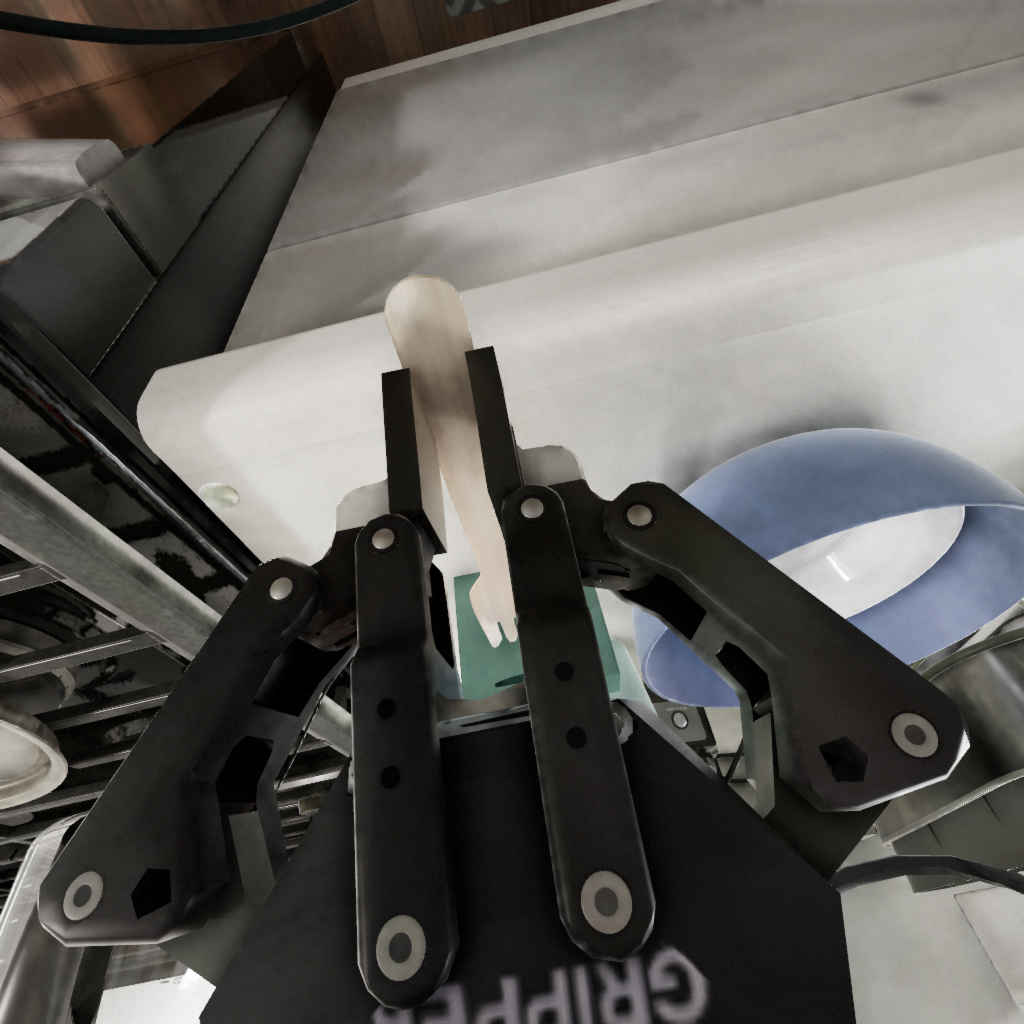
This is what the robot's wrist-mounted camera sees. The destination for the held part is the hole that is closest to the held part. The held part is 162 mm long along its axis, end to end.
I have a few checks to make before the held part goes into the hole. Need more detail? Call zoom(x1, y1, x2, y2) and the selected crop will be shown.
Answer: zoom(390, 450, 650, 710)
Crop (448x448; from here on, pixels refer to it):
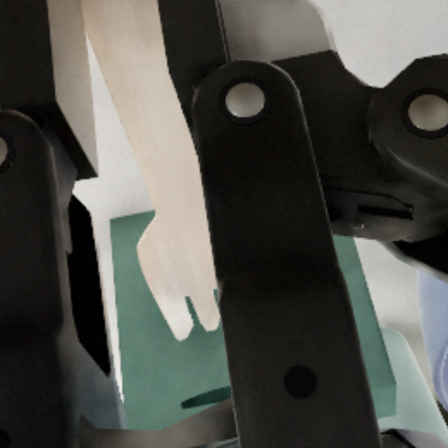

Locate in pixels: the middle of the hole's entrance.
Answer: (232, 392)

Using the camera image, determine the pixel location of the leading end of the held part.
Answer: (225, 327)

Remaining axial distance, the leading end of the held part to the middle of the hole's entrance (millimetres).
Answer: 16 mm

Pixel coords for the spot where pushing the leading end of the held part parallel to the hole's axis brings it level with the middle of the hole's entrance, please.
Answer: (233, 354)

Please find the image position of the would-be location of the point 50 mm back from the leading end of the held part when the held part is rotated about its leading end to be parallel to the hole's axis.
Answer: (194, 219)

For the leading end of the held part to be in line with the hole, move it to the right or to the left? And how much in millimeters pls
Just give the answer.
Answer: Left, 3 mm

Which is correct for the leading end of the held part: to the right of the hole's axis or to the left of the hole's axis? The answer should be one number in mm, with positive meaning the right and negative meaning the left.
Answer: +3

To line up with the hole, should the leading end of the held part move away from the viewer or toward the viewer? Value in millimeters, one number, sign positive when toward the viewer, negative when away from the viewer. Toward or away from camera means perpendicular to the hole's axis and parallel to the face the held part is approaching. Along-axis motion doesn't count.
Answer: +10

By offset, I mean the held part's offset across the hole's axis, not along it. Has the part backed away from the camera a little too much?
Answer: Yes
